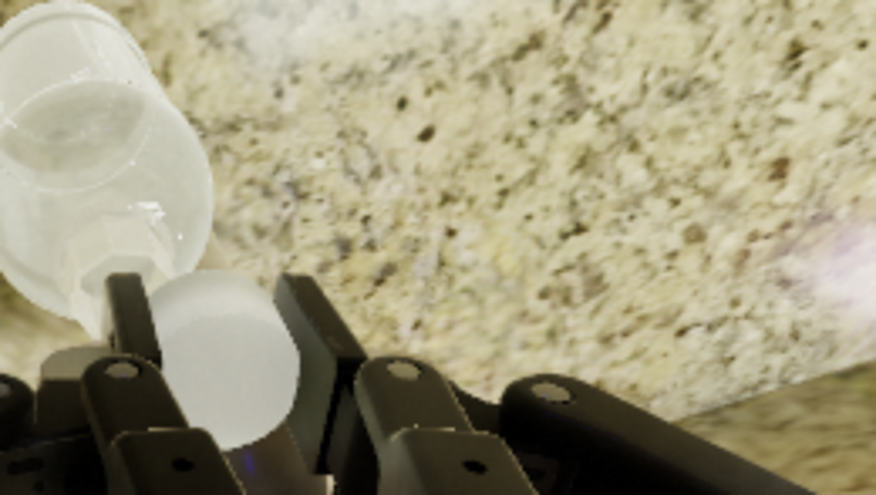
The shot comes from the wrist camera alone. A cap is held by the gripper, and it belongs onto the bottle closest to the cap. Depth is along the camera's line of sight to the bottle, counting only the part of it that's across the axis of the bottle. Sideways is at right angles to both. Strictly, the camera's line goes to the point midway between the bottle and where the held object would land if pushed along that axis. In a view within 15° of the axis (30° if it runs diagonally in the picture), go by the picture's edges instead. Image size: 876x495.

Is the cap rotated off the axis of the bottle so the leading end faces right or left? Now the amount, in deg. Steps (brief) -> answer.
Leading end at [203, 338]
10 mm back along its center line: [213, 363]
If it were straight, that would be at [216, 367]
The difference has a component of 1.5 px left
At about 5.55 px/mm, that's 1.5 / 5.55 = 0.3 mm
Its tail end leans asin(0.3 / 10) = 2° that way, so its leading end points right
=> 2° right
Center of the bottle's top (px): [124, 296]
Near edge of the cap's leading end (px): [181, 273]
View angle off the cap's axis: 29°
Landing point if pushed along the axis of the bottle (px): [183, 291]
